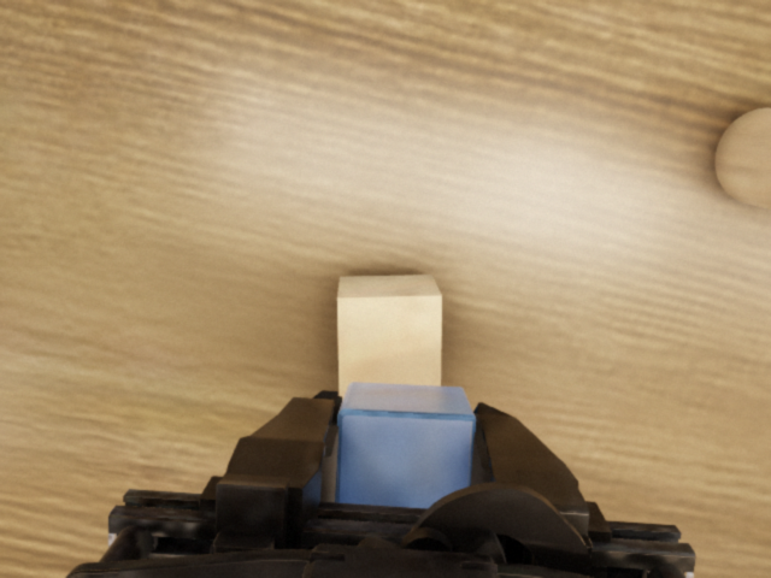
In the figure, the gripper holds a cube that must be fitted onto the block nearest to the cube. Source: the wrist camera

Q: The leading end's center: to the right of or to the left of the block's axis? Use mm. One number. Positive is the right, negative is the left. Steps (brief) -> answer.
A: Leading end at (402, 442), block at (390, 399)
Gap along the axis ≈ 27.3 mm
Pushed straight on, it lands at (397, 401)
Its miss has a component of 6.6 px to the right
Scale that way ≈ 3.46 px/mm
Offset = 6.6 / 3.46 = 1.9 mm
Final answer: 1.9
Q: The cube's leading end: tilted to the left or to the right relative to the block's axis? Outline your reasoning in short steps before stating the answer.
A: Leading end at (402, 442)
20 mm back along its center line: (403, 467)
If it were straight, that would be at (408, 480)
The difference has a component of 3.2 px to the left
At about 4.44 px/mm, that's 3.2 / 4.44 = 0.7 mm
Its rear end leans asin(0.7 / 20) = 2° that way, so its leading end points to the right
Final answer: Right
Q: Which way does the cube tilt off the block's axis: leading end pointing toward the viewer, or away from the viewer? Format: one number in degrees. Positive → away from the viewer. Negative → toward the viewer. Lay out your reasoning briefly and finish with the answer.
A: If it were straight, the cube would be seen about 25° from end-on
It's seen about 16° from end-on
Its rear end leans 25 - 16 = 9° toward the viewer, so its leading end points away from the viewer
Final answer: 9
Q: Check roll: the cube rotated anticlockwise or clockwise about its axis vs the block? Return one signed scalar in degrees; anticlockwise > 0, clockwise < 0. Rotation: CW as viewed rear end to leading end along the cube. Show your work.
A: Across its leading end, its midline runs from (344, 439) to (461, 445)
Matched to the block, that would run from (344, 442) to (461, 442)
So it's rolled about 3° clockwise
Final answer: -3
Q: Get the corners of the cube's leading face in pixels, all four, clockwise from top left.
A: (347, 381), (464, 387), (458, 502), (342, 496)
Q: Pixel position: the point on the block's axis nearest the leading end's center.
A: (395, 440)
